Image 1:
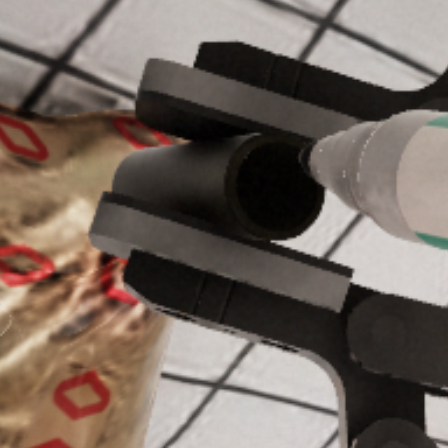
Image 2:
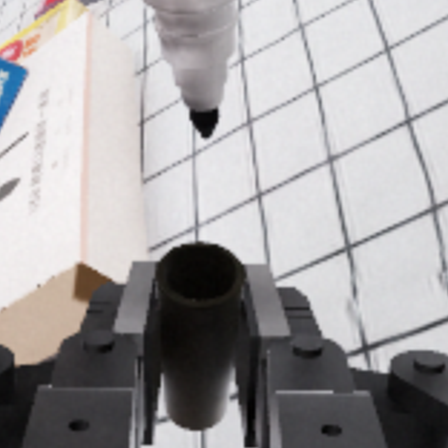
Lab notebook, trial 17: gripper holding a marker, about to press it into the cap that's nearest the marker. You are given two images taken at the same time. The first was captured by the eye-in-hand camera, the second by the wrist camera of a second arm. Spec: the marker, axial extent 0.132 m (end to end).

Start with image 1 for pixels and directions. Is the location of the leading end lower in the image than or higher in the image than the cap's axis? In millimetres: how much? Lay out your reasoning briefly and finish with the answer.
Leading end at (302, 157), cap at (278, 186)
Gap along the axis ≈ 22.8 mm
Pushed straight in, it lands at (223, 161)
Its miss has a component of 27.7 px toward the top of the picture
Scale that way ≈ 6.97 px/mm
Offset = 27.7 / 6.97 = 4.0 mm
=> Higher, 4.0 mm
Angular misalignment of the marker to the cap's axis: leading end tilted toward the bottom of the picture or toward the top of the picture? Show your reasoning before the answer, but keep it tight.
Leading end at (302, 157)
30 mm back along its center line: (424, 177)
If it were straight, that would be at (427, 150)
The difference has a component of 26.7 px toward the bottom of the picture
At about 8.45 px/mm, that's 26.7 / 8.45 = 3.2 mm
Its rear end leans asin(3.2 / 30) = 6° that way, so its leading end points toward the top of the picture
=> Up
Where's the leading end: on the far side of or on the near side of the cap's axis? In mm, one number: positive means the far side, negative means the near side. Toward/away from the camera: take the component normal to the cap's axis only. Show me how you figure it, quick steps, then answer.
Image 1: leading end at (302, 157), cap at (278, 186)
Image 2: leading end at (206, 137), cap at (200, 272)
Let g be the gap along the axis, d the offset away from image 1's camera, and s the offset downward in image 1
s ≈ -4.0 mm
In image 1 it looks 3.4 mm out along the axis: 0.46 g + 0.89 d + 0.02 s = 3.4
In image 2 it looks 22.1 mm out along the axis: 0.68 g - 0.67 d - 0.3 s = 22.1
Solving: g = 22.9 mm, d = -7.9 mm
=> -7.9
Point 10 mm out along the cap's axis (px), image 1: (312, 185)
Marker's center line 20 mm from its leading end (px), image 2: (197, 33)
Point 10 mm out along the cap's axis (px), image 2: (201, 231)
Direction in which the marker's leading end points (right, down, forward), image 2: [0.07, 0.75, 0.66]
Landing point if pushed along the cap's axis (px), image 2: (203, 236)
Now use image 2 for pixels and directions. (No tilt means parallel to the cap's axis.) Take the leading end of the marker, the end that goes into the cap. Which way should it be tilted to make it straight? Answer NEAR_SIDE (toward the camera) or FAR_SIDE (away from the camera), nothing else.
NEAR_SIDE
